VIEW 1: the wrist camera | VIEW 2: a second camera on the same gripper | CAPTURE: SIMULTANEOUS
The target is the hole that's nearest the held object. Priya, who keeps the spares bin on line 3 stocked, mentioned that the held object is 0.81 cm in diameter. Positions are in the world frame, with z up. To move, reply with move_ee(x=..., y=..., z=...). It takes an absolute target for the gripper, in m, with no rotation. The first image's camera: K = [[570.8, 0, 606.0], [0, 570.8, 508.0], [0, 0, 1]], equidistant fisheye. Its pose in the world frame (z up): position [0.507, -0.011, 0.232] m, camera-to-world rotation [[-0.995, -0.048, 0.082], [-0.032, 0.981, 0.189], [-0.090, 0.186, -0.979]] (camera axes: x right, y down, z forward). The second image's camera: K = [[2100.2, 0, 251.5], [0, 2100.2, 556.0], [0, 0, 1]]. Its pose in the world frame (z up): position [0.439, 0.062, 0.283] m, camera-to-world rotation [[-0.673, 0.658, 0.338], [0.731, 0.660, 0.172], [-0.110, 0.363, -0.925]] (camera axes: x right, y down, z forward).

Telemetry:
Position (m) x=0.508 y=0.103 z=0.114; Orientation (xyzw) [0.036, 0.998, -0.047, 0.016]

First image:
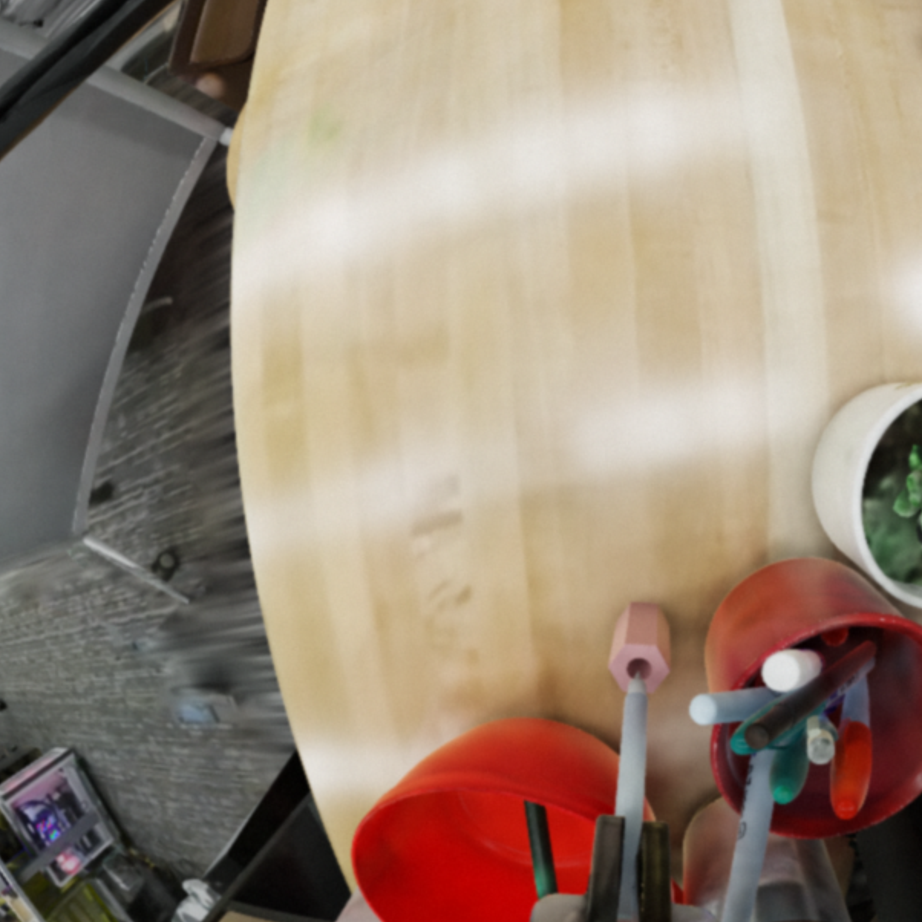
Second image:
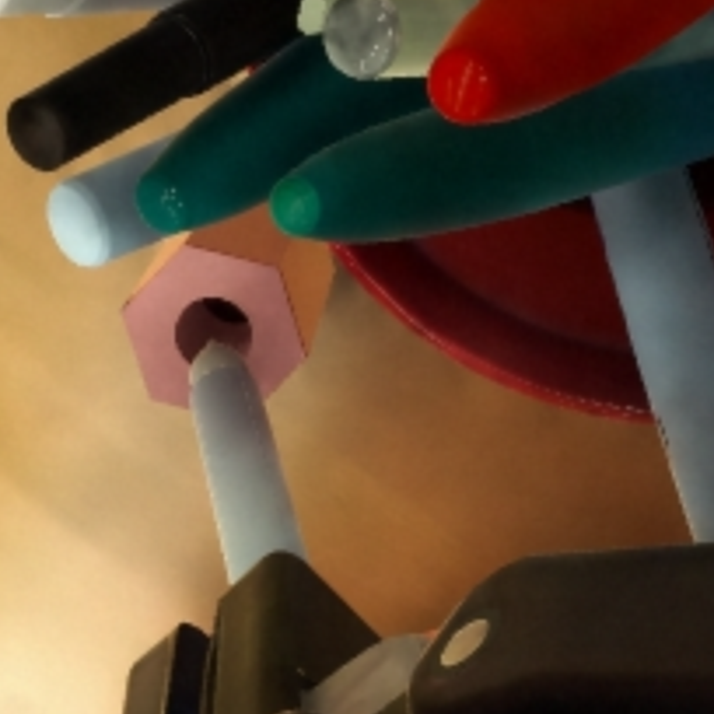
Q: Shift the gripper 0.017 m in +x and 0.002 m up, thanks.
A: move_ee(x=0.525, y=0.103, z=0.116)

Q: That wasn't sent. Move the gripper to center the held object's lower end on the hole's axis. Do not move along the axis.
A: move_ee(x=0.508, y=0.103, z=0.114)
